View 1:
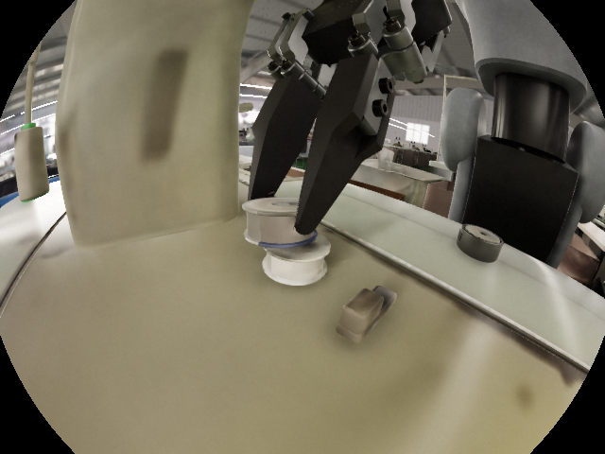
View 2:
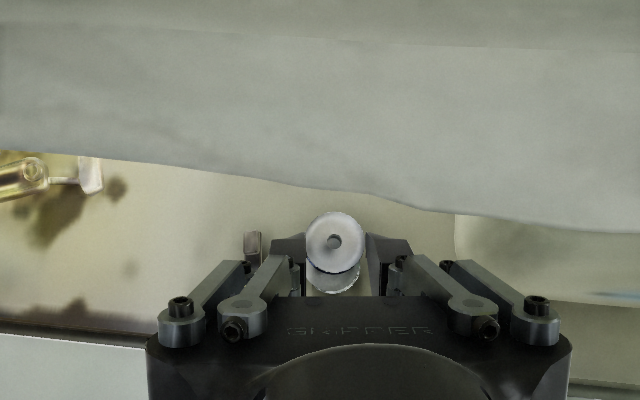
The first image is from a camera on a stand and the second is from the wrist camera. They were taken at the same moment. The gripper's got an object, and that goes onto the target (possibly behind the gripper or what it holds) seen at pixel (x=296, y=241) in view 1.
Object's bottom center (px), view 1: [280, 234]
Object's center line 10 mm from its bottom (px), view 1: [280, 205]
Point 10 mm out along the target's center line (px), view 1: [298, 216]
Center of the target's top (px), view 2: [330, 262]
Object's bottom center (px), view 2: [333, 245]
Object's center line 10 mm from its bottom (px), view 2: [334, 241]
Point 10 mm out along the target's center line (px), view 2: [329, 258]
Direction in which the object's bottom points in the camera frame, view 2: [-0.02, 0.22, 0.98]
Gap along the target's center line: 4 mm
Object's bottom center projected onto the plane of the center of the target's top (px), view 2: [333, 247]
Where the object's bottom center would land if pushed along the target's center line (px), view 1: [280, 245]
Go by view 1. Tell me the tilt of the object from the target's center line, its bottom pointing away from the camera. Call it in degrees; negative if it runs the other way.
-6
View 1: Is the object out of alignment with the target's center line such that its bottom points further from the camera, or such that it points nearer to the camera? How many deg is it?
6° nearer
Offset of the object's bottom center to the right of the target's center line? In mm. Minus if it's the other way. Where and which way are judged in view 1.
-6
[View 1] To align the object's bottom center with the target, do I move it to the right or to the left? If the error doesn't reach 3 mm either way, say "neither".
Right
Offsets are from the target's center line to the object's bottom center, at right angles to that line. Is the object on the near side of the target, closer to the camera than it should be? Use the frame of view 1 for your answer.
Yes
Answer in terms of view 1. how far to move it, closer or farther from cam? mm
farther, 3 mm
